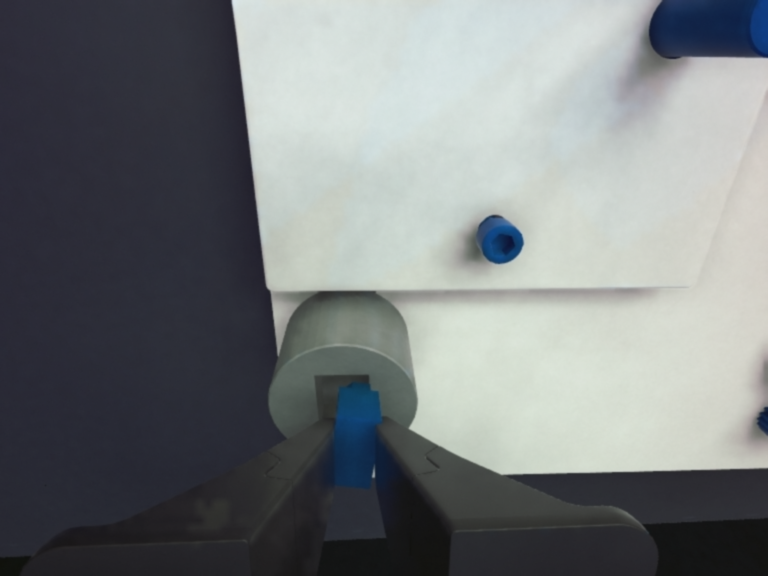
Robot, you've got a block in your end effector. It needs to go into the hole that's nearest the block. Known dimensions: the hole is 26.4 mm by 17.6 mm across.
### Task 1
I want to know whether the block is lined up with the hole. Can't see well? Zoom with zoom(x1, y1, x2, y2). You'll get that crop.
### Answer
zoom(220, 300, 450, 530)
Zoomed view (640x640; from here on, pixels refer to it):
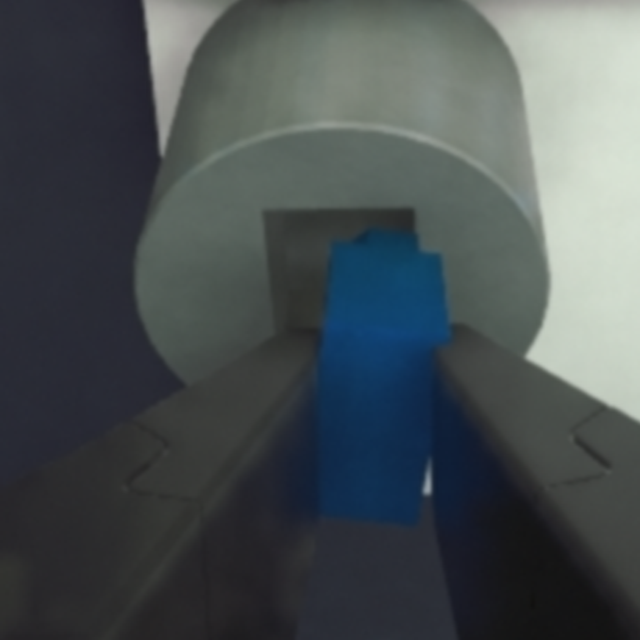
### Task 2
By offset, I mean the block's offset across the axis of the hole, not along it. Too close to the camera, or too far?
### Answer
Too close.
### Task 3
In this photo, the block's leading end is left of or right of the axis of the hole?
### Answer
Right
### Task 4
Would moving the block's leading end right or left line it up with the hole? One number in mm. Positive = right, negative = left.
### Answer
-3.6
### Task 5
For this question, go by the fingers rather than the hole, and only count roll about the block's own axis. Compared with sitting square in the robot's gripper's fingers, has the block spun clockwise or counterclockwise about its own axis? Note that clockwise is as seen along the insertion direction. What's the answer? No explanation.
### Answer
Clockwise
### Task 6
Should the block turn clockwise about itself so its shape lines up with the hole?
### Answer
No
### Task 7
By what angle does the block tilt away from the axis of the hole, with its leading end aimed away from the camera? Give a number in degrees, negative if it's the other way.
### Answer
15
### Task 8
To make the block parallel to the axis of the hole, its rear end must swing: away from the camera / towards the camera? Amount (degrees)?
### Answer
Away, 15 degrees
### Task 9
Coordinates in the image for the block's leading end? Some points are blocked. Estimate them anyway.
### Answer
[374, 295]
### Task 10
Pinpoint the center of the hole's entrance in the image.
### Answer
[343, 295]
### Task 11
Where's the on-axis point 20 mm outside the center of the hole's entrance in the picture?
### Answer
[335, 429]
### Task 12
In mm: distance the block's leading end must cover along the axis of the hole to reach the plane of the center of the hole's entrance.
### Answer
2.7 mm
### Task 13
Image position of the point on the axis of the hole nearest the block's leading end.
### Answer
[342, 311]
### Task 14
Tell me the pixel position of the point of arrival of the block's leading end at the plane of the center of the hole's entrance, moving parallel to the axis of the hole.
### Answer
[374, 279]
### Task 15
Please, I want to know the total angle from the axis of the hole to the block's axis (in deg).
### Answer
15 degrees
